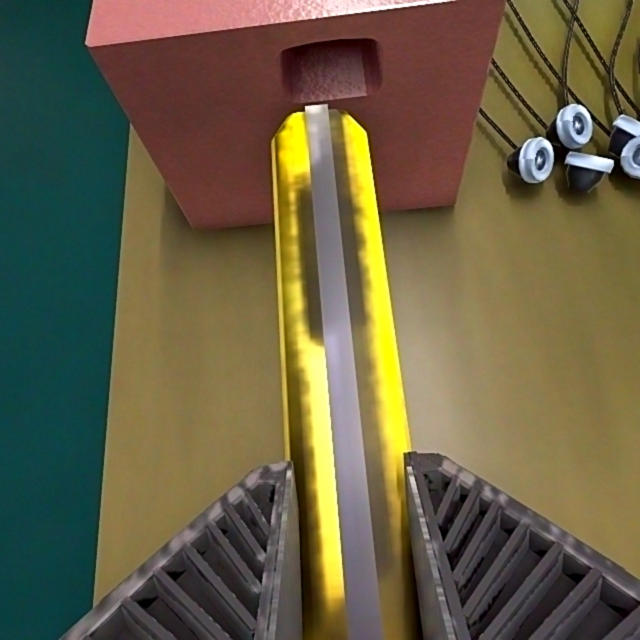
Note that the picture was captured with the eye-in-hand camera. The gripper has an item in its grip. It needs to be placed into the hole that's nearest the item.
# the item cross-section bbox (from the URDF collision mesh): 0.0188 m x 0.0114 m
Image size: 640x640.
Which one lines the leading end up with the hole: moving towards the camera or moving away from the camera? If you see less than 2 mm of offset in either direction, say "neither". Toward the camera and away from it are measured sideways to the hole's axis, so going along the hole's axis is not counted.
towards
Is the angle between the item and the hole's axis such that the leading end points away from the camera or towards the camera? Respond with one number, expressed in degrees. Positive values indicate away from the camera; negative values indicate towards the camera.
-1
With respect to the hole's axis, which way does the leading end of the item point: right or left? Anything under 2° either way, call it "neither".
neither
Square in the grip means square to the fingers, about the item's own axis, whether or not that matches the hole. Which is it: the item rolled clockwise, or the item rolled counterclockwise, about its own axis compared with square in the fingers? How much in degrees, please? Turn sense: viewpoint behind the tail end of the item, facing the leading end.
1° clockwise
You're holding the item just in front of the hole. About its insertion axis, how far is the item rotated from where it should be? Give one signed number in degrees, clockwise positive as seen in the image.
+3°
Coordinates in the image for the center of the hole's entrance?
[330, 71]
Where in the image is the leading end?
[317, 127]
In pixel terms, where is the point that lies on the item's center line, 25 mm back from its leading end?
[327, 231]
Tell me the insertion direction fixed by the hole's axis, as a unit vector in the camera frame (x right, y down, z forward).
[-0.05, -0.91, 0.40]
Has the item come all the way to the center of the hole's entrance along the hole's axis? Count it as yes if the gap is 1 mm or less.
no
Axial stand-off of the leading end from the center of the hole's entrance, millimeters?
11.3 mm
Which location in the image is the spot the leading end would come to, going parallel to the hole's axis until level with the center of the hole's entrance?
[314, 87]
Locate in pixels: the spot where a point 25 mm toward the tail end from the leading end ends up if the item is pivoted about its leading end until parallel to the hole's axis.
[324, 230]
